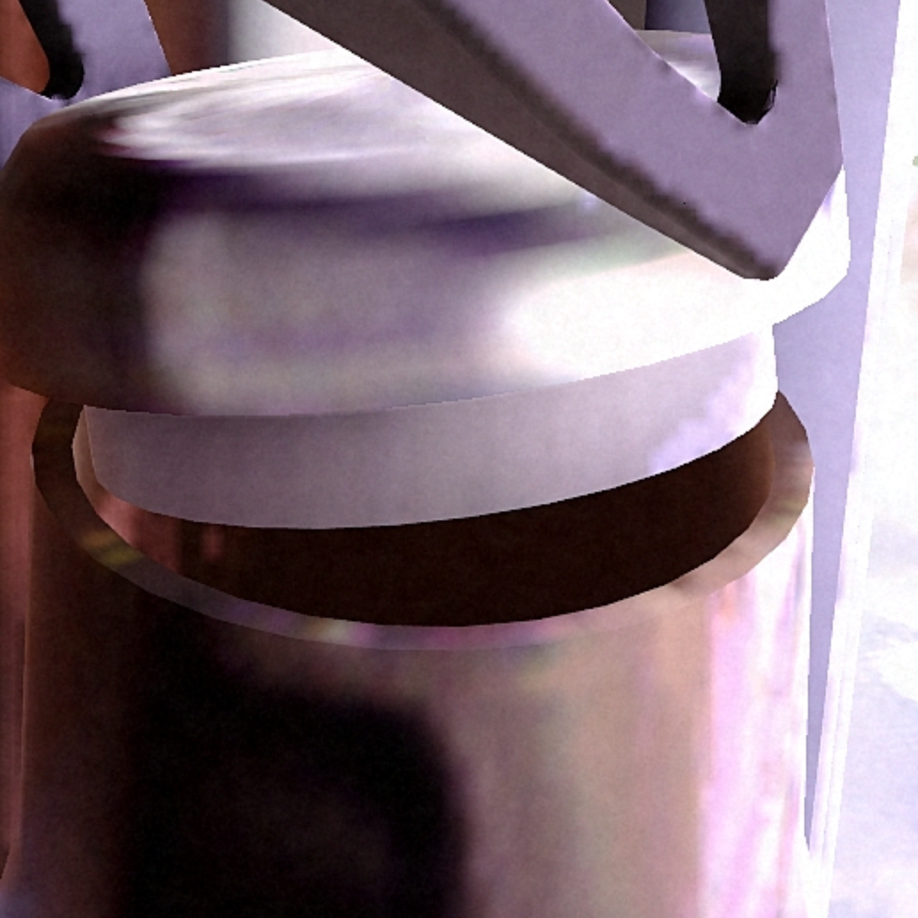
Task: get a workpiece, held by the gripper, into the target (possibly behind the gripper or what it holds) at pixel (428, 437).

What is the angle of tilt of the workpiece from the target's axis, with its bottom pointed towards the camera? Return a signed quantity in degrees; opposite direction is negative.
13

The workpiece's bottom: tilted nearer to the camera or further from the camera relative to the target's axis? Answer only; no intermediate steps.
Nearer

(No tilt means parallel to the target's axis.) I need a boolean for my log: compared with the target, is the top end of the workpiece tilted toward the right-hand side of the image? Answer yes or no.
no

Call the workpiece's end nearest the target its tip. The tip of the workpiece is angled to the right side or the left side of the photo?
It is angled to the right side.

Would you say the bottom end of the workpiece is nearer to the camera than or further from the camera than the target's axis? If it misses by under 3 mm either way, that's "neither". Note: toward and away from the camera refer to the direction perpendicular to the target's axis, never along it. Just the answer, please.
Nearer

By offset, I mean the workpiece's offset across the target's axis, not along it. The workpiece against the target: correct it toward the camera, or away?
away
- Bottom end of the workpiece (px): [437, 416]
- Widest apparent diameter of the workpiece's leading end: 686 px
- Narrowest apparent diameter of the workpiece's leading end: 184 px
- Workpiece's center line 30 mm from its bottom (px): [401, 112]
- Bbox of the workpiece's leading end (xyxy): [92, 328, 775, 527]
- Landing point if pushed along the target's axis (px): [434, 511]
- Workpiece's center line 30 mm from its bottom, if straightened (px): [446, 130]
